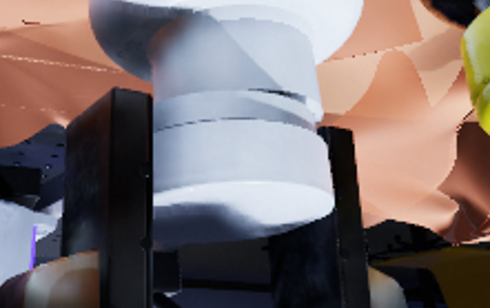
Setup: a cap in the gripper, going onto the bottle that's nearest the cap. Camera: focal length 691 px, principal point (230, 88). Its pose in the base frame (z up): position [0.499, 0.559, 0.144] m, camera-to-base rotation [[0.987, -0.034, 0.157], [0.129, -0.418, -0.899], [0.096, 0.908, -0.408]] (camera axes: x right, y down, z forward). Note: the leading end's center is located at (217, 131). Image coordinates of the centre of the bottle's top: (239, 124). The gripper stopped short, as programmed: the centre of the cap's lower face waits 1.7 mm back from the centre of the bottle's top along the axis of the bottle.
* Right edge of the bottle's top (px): (323, 116)
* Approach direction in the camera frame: [-0.10, -0.91, 0.41]
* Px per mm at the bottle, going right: 5.2
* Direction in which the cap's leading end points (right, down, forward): [-0.08, -0.90, 0.42]
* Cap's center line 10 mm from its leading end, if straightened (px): (222, 182)
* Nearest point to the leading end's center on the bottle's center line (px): (240, 132)
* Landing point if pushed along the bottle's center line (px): (216, 123)
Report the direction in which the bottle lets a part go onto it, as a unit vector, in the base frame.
[0.00, 0.00, -1.00]
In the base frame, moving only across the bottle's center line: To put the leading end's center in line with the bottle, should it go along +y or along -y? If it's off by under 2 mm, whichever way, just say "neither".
neither
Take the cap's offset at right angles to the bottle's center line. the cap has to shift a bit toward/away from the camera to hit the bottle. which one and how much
away, 1.9 mm
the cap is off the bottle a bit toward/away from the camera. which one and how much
toward, 1.9 mm
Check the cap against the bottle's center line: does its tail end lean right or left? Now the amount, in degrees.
Left, 1 degree
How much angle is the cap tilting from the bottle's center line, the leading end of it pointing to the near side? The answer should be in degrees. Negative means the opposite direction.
-1
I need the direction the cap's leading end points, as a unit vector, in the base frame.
[0.02, -0.01, -1.00]
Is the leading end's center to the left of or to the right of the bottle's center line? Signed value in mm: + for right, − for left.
-4.2
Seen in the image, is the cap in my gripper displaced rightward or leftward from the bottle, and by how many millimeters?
Leftward, 4.2 mm
